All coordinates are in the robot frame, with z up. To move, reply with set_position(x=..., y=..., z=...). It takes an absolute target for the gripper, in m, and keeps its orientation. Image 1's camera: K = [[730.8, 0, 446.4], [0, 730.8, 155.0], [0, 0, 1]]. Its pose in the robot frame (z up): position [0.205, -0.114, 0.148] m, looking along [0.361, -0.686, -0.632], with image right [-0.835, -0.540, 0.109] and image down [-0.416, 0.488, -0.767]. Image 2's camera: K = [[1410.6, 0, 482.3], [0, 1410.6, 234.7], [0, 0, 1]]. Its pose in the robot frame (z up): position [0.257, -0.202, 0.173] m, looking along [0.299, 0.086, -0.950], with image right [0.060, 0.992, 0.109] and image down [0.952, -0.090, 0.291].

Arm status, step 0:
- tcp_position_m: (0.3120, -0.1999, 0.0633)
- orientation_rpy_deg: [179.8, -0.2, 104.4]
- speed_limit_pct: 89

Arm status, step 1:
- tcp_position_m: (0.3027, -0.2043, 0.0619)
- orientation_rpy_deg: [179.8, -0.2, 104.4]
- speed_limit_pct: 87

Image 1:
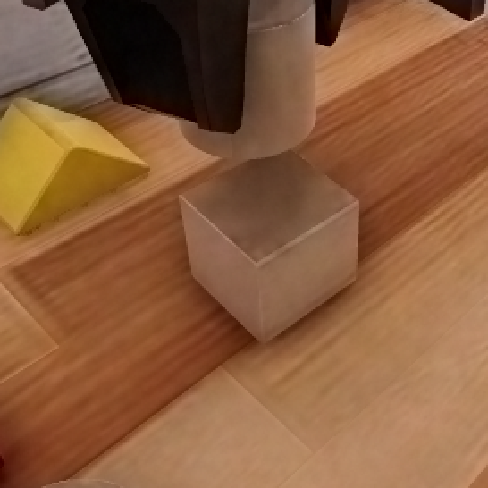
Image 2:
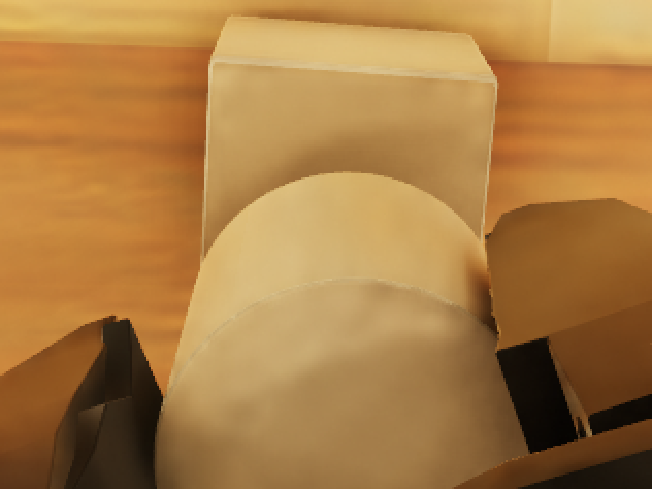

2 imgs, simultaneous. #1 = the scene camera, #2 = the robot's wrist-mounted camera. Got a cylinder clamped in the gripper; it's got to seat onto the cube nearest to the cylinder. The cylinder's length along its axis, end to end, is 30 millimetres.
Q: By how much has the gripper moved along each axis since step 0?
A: (-0.0093, -0.0044, -0.0014)
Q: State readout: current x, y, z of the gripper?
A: (0.3027, -0.2043, 0.0619)
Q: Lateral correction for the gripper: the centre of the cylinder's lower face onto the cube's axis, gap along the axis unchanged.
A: set_position(x=0.2969, y=-0.2036, z=0.0619)
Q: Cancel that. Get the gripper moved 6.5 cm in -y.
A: set_position(x=0.3027, y=-0.2693, z=0.0619)
